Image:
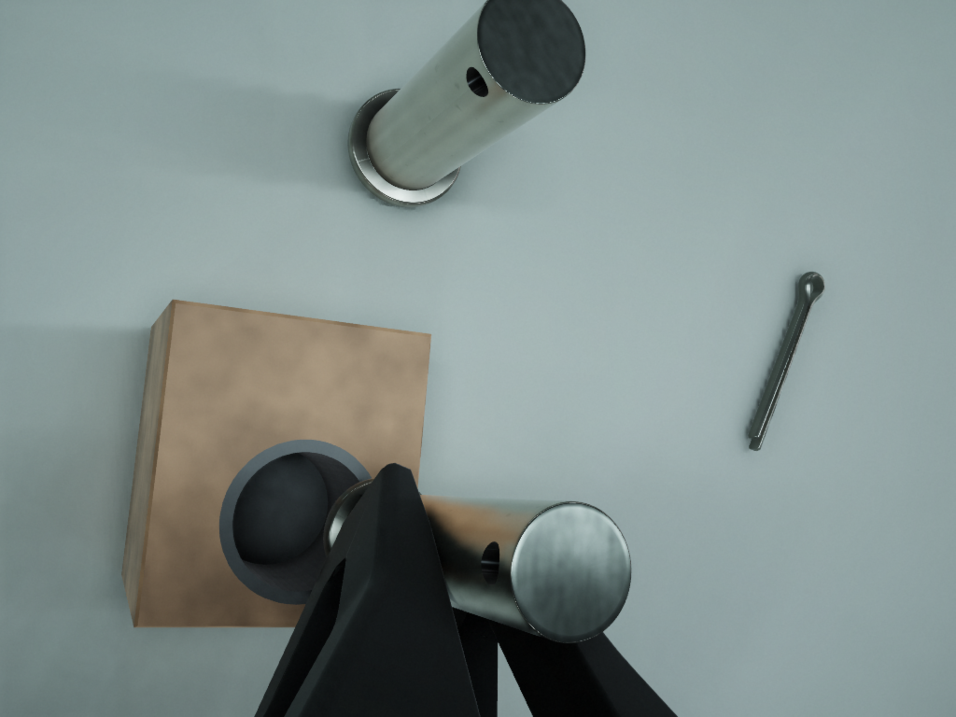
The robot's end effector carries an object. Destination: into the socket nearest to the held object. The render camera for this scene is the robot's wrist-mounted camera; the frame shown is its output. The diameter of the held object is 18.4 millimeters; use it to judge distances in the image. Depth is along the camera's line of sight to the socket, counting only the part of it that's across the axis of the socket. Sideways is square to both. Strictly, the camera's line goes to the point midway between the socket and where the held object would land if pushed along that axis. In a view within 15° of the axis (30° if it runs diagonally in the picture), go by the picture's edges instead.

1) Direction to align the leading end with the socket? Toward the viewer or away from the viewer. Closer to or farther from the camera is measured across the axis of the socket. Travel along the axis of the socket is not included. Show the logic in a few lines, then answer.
Leading end at [378, 535], socket at [303, 521]
Gap along the axis ≈ 1.5 mm
Pushed straight in, it lands at [376, 534]
Its miss has a component of 71.5 px away from the viewer
Scale that way ≈ 6.06 px/mm
Offset = 71.5 / 6.06 = 11.8 mm
Answer: toward

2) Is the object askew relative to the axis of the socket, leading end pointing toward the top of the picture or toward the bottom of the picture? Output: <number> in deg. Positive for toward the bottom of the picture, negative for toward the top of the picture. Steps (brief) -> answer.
Leading end at [378, 535]
50 mm back along its center line: [515, 561]
If it were straight, that would be at [515, 591]
The difference has a component of 28.3 px toward the top of the picture
At about 9.32 px/mm, that's 28.3 / 9.32 = 3.0 mm
Its back end leans asin(3.0 / 50) = 3° that way, so its leading end points toward the bottom of the picture
Answer: 3
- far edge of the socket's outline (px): [363, 547]
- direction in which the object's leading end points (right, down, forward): [-0.40, 0.12, 0.91]
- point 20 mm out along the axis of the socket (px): [335, 537]
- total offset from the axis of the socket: 12.1 mm
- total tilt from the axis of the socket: 4 degrees
